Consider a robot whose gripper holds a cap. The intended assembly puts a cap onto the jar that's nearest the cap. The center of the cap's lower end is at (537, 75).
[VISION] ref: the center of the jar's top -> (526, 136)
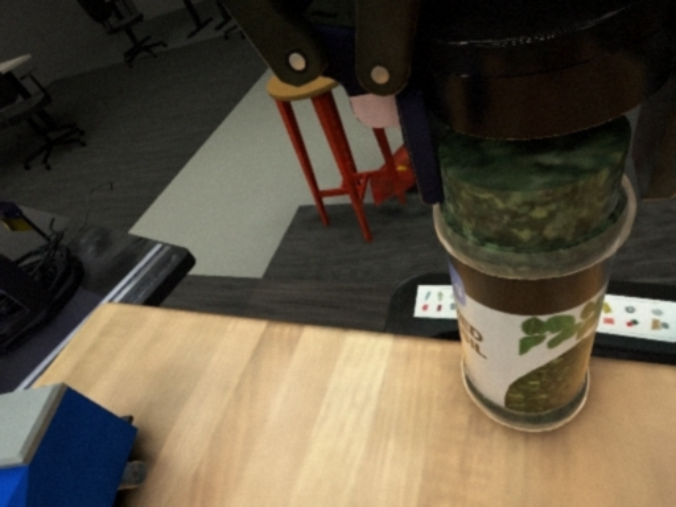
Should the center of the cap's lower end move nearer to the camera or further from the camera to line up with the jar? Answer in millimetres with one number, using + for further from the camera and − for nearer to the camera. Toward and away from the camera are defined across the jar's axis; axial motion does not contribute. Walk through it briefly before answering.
Leading end at (537, 75), jar at (526, 136)
Gap along the axis ≈ 10.7 mm
Pushed straight on, it lands at (535, 116)
Its miss has a component of 18.4 px further from the camera
Scale that way ≈ 2.22 px/mm
Offset = 18.4 / 2.22 = 8.3 mm
Answer: -8.3

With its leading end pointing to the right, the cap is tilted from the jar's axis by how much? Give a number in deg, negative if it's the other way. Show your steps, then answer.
Leading end at (537, 75)
10 mm back along its center line: (537, 30)
If it were straight, that would be at (539, 29)
The difference has a component of 1.1 px to the left
At about 5.28 px/mm, that's 1.1 / 5.28 = 0.2 mm
Its rear end leans asin(0.2 / 10) = 1° that way, so its leading end points to the right
Answer: 1

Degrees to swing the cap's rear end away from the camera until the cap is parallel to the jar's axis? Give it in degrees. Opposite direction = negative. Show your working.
If it were straight, the cap would be seen about 64° from end-on
It's seen about 62° from end-on
Its rear end leans 64 - 62 = 2° nearer to the camera, so its leading end points further from the camera
Answer: 2
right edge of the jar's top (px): (631, 126)
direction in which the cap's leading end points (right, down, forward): [0.33, 0.65, 0.69]
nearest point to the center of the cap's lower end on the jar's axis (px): (527, 94)
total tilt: 3 deg
